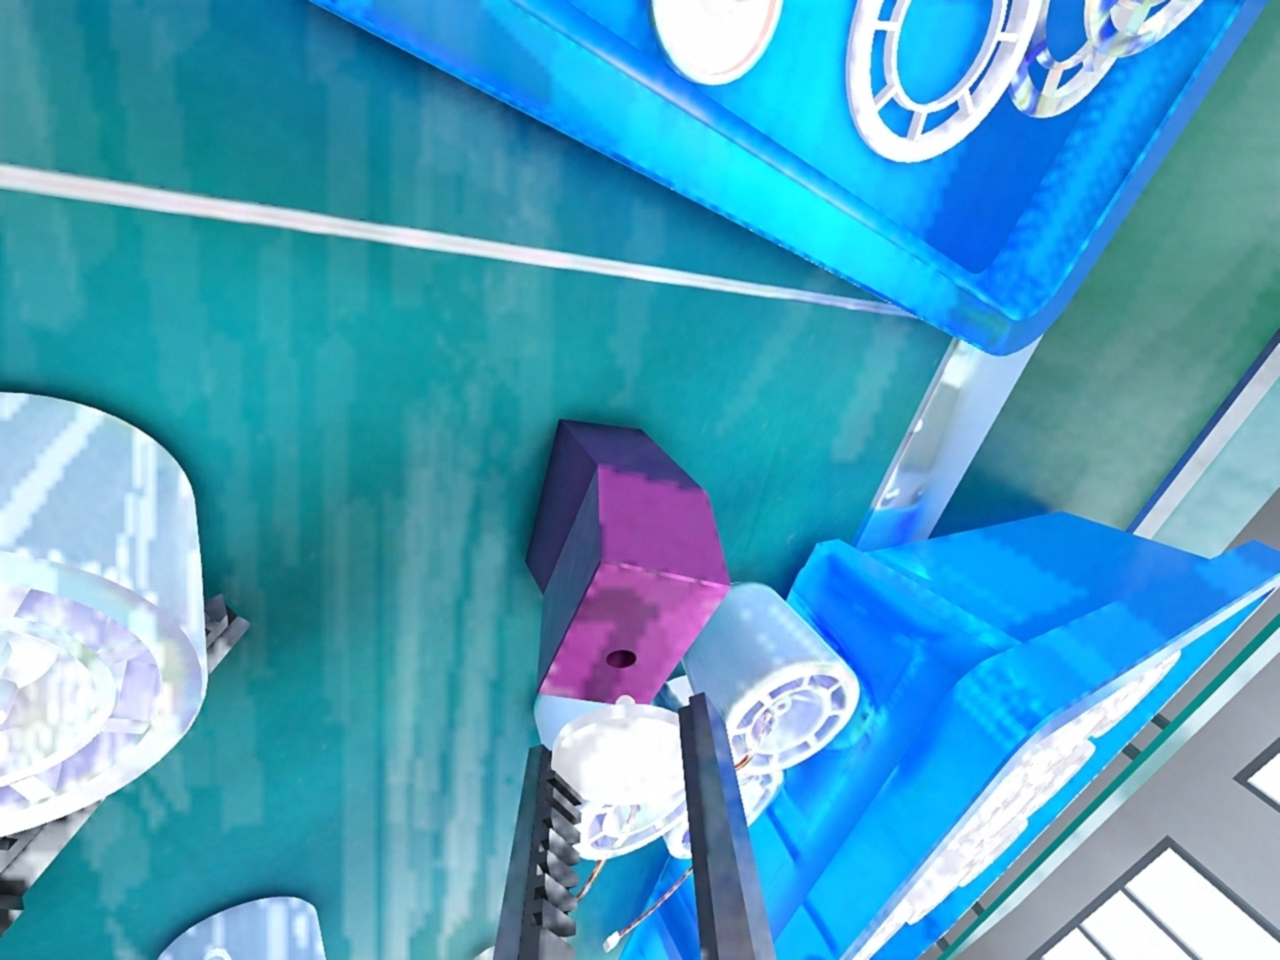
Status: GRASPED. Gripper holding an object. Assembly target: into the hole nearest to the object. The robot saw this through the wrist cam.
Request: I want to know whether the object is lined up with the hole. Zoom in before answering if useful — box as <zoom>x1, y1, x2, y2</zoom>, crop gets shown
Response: <zoom>540, 630, 720, 810</zoom>
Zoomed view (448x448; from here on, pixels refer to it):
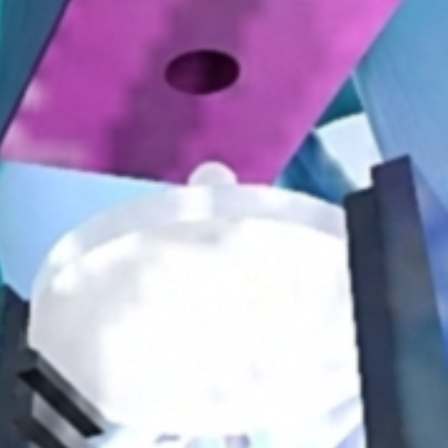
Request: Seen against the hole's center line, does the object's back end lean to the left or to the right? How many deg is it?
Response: left, 1.0°
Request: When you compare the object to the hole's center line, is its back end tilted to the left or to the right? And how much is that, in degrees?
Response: left, 1.0°
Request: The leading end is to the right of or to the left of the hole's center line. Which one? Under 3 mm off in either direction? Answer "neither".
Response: neither
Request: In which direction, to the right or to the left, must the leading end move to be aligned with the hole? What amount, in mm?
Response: left, 0.4 mm
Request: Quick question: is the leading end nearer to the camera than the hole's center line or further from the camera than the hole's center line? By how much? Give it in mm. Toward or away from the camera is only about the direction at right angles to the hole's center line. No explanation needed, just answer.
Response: further, 1.9 mm
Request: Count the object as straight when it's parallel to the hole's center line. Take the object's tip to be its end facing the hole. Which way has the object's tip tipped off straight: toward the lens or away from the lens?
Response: Away from the lens, by 5.8°.
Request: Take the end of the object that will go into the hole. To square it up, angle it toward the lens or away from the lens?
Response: Toward the lens
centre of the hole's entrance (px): (202, 72)
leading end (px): (212, 173)
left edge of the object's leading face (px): (187, 174)
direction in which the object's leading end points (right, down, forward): [-0.05, -0.54, 0.84]
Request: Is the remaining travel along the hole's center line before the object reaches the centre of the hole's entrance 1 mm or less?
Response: no
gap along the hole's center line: 9.7 mm
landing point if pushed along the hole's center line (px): (207, 83)
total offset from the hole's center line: 2.0 mm
